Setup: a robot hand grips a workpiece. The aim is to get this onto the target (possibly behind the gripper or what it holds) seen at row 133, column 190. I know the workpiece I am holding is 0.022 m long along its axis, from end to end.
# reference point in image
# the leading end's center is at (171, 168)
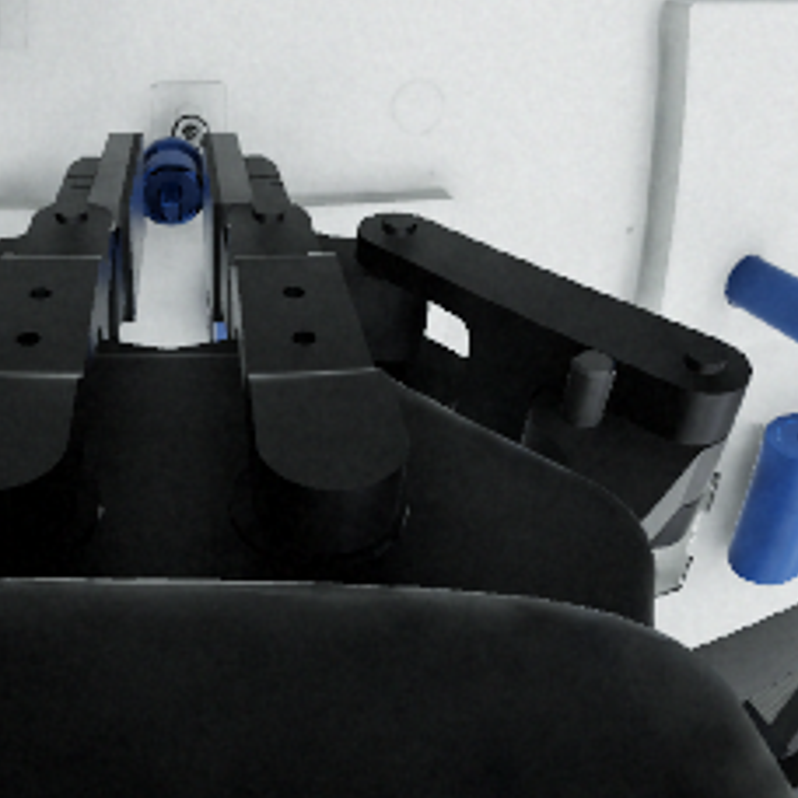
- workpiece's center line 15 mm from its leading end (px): (170, 195)
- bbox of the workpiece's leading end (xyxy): [137, 136, 205, 199]
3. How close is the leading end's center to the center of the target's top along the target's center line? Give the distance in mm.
Can't tell exactly when looking along the axis: probably 1 to 20 mm. A look from the side would help.
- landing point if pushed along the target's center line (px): (171, 159)
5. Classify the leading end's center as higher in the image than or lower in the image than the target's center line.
lower
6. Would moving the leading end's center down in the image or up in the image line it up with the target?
up
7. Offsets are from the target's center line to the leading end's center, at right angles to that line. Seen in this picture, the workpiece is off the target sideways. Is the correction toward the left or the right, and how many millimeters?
Toward the right, 4.2 mm
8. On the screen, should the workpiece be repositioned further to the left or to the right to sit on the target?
It should be repositioned further to the right.
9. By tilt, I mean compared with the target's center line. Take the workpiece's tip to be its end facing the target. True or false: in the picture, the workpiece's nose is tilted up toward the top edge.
True
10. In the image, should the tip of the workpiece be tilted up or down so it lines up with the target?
down
